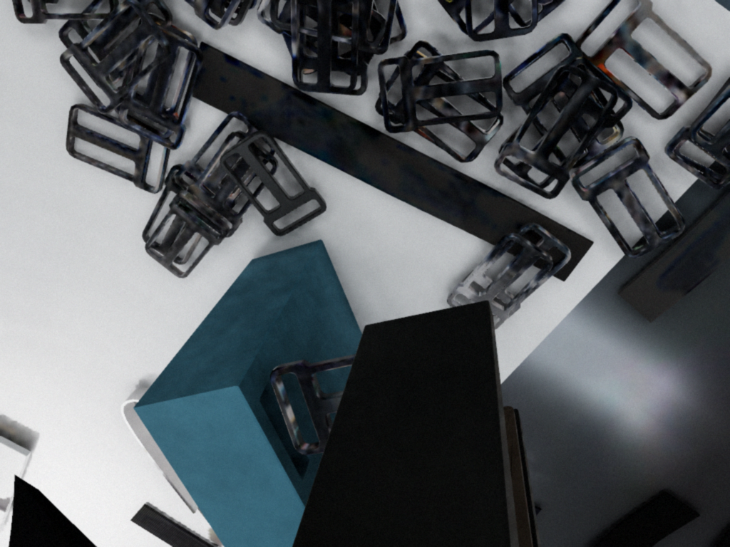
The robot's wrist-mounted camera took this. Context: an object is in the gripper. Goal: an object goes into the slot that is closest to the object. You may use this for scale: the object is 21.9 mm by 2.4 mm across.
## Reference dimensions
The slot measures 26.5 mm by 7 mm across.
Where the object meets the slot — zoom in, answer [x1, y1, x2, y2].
[130, 310, 360, 540]
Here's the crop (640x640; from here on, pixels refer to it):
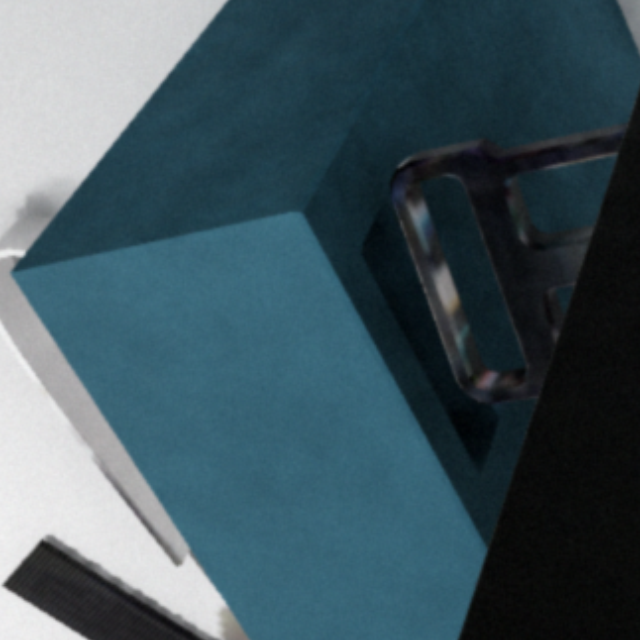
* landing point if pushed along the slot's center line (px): (363, 298)

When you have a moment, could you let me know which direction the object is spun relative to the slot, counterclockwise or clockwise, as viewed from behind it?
Clockwise

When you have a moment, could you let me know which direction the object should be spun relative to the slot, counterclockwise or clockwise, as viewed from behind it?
Counterclockwise
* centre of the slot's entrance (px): (433, 339)
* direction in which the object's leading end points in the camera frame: [-0.92, 0.25, 0.29]

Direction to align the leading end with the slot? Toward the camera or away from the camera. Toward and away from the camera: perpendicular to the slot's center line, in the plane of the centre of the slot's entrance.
away

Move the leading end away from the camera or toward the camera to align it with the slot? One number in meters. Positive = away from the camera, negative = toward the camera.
0.0111

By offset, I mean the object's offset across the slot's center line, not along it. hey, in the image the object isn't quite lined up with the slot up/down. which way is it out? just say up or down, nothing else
up

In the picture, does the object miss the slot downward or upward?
It misses upward in the picture.
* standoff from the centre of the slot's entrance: 0.0061 m
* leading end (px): (427, 285)

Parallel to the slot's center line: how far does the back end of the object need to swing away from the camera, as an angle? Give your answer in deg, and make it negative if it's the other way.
0
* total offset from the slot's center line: 0.0120 m
